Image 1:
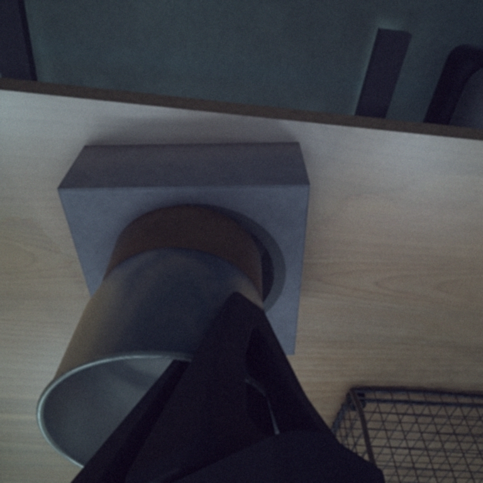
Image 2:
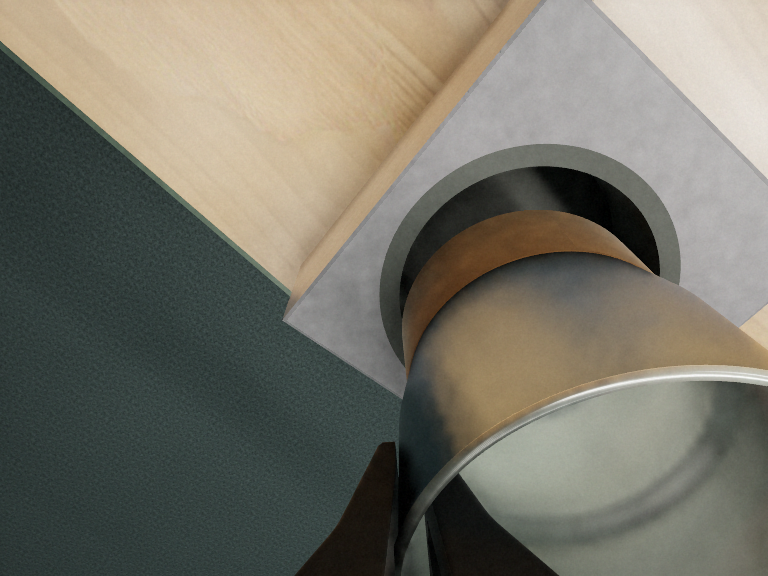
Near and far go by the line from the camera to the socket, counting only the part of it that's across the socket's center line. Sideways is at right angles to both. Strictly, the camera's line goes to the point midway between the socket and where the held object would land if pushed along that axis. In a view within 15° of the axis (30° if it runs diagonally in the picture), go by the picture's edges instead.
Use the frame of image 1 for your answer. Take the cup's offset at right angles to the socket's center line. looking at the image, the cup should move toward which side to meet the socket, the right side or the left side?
the right side
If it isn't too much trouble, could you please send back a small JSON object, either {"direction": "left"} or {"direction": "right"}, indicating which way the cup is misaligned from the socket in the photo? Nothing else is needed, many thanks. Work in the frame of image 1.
{"direction": "left"}
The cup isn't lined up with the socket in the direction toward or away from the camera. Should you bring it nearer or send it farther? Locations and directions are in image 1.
Farther
